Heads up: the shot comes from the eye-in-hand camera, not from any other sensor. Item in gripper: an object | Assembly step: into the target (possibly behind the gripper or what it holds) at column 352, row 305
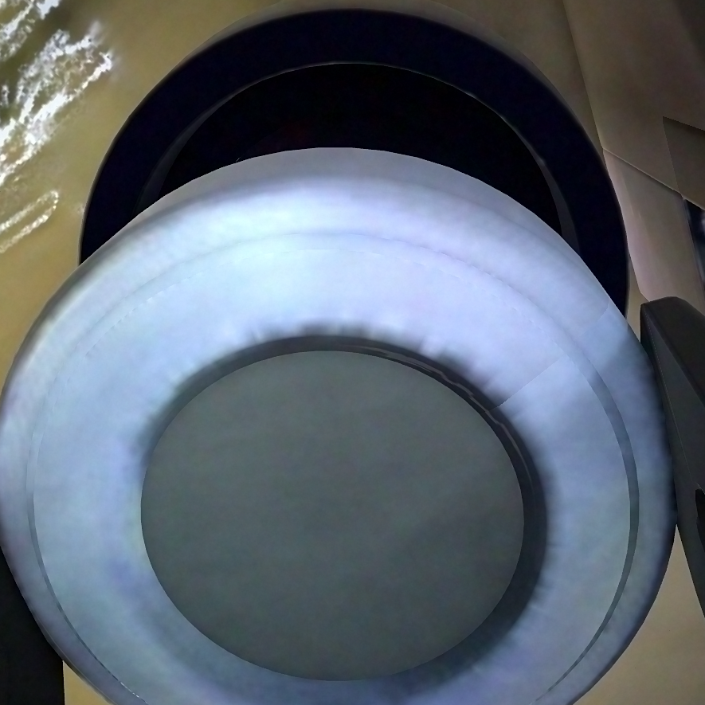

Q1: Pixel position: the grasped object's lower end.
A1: x=341, y=451
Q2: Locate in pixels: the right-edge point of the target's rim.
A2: x=581, y=329
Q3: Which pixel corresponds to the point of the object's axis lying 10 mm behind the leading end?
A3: x=334, y=502
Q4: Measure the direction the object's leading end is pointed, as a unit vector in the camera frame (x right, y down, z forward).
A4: [0.02, -0.38, 0.92]
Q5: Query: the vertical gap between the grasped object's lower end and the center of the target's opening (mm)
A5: 35
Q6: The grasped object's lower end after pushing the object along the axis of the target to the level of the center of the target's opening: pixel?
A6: x=352, y=337
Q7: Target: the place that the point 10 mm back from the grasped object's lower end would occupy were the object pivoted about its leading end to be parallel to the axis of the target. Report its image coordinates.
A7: x=336, y=500
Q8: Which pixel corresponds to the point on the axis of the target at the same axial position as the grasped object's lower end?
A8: x=341, y=410
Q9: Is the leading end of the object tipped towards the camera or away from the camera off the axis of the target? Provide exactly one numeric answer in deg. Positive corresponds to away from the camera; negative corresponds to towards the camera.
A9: -1
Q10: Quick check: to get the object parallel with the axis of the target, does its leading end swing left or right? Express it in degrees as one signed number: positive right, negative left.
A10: -1
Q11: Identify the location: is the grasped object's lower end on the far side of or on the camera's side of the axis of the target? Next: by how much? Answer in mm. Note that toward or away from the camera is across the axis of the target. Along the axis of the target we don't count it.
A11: 4 mm to the far side
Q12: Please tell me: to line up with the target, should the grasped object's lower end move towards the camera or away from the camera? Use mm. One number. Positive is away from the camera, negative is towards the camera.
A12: -4
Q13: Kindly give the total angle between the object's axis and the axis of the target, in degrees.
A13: 1
